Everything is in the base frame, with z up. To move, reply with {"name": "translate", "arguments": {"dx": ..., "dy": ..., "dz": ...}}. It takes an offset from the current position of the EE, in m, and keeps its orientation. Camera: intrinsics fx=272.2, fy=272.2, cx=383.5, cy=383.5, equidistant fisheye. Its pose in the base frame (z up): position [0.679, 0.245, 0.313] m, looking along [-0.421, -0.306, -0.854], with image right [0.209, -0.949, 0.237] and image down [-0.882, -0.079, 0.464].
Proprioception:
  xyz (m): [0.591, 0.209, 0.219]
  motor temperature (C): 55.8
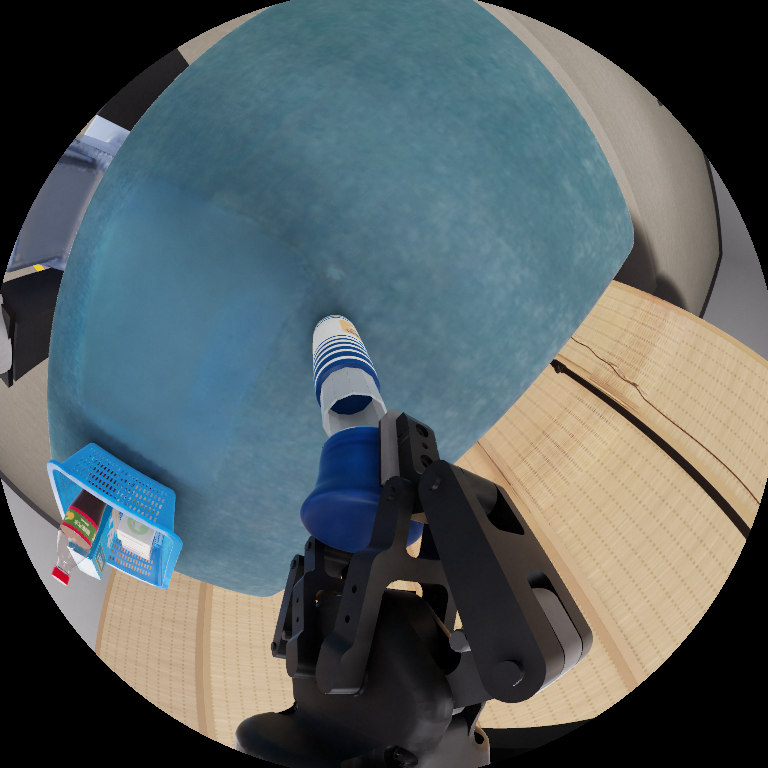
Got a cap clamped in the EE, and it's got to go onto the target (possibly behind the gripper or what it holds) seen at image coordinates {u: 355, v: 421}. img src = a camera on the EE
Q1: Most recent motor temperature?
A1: 55.8 C
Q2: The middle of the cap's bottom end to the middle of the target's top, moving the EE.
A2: {"name": "translate", "arguments": {"dx": -0.004, "dy": -0.001, "dz": -0.041}}
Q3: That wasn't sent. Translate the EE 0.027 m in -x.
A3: {"name": "translate", "arguments": {"dx": -0.027, "dy": 0.000, "dz": 0.000}}
